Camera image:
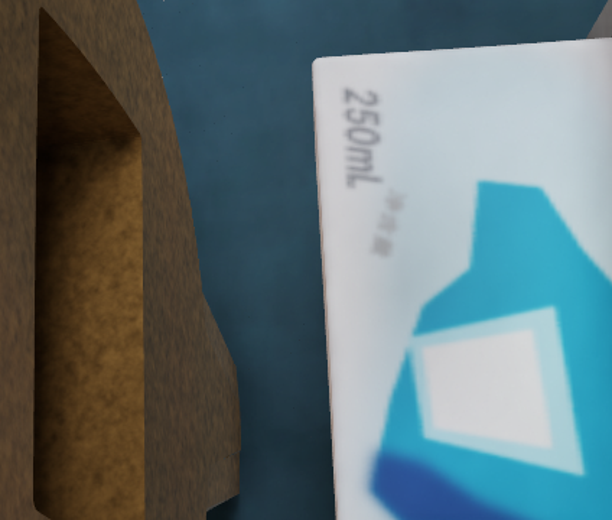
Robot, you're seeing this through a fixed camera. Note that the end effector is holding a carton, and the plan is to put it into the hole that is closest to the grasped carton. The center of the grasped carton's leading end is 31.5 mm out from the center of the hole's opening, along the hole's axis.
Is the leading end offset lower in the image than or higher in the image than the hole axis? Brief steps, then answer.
Leading end at (324, 324), hole at (94, 293)
Gap along the axis ≈ 31.5 mm
Pushed straight in, it lands at (106, 346)
Its miss has a component of 53.7 px down in the image
Scale that way ≈ 7.09 px/mm
Offset = 53.7 / 7.09 = 7.6 mm
Answer: lower
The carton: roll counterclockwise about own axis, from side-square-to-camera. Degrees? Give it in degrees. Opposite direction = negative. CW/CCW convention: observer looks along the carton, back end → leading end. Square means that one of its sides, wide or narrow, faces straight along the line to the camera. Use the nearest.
-10
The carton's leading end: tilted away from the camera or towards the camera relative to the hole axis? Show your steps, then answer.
If it were straight, the carton would be seen about 80° from end-on
It's seen about 90° from end-on
Its back end leans 90 - 80 = 10° away from the camera, so its leading end points towards the camera
Answer: towards
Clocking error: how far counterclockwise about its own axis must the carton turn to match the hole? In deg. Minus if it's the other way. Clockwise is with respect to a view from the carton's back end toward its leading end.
-7
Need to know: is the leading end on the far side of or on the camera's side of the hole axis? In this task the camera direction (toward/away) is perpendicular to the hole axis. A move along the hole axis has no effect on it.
far side
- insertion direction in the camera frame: [-0.96, 0.11, 0.27]
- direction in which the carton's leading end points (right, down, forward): [-0.99, 0.06, 0.09]
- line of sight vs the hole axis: 72°
